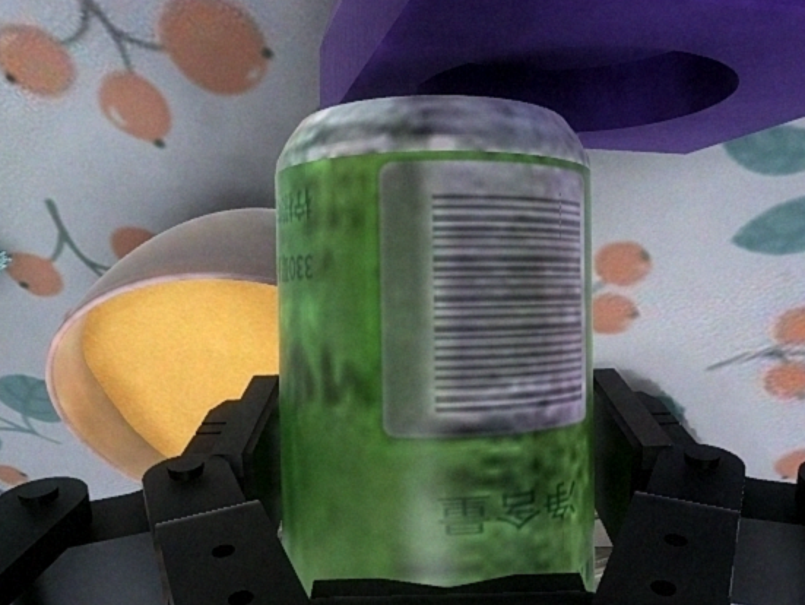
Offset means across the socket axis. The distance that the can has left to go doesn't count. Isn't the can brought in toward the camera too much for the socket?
Yes
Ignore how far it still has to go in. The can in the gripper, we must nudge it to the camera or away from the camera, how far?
Away from the camera, 5 mm.
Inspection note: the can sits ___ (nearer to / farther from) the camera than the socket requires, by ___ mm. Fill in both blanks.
Nearer to, 5 mm
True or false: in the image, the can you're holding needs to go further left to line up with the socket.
False
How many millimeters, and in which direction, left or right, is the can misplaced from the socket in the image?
26 mm, left
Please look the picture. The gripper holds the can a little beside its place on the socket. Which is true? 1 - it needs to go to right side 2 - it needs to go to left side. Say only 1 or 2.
1
